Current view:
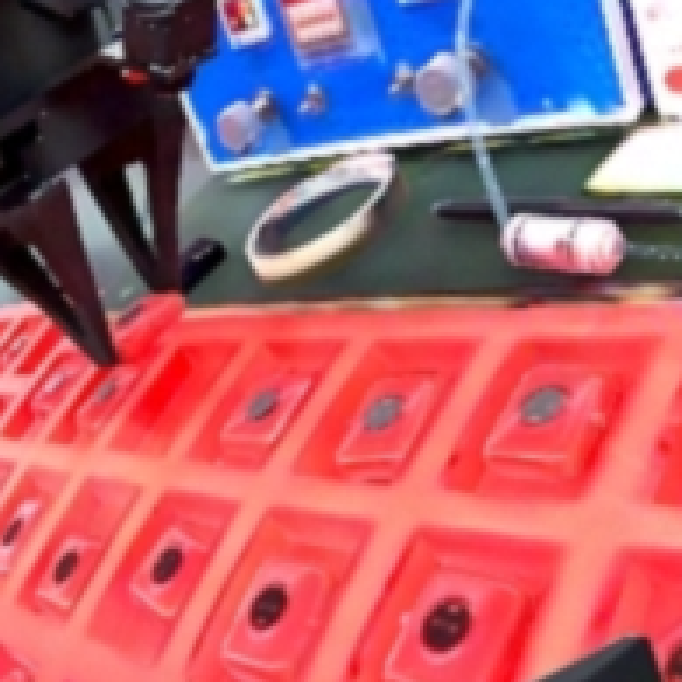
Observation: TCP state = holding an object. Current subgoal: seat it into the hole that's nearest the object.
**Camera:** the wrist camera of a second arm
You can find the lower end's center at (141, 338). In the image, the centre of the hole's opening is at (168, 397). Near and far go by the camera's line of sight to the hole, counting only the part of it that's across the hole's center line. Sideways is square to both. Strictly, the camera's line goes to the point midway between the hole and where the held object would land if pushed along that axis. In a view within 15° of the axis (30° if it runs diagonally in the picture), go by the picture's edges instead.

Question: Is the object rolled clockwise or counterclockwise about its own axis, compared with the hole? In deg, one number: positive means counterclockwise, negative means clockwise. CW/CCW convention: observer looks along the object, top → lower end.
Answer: 5
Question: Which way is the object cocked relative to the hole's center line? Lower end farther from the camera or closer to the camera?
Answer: closer
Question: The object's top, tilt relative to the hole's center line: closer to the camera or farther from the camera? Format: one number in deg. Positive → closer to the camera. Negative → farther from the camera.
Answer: -4
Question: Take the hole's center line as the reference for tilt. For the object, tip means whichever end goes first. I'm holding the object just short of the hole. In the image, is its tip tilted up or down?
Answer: Down
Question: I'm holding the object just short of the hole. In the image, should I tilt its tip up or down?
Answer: Up
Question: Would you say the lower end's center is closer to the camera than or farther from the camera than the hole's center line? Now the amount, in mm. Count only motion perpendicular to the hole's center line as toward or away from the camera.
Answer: Unclear from this view: somewhere between 12.0 mm closer and 4.0 mm farther. I'd look again from closer, or from another side.
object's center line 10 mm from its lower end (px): (130, 316)
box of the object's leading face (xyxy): [90, 306, 192, 371]
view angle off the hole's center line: 67°
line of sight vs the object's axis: 75°
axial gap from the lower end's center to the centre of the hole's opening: 29.2 mm
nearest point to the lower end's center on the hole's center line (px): (131, 343)
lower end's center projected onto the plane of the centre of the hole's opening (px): (177, 392)
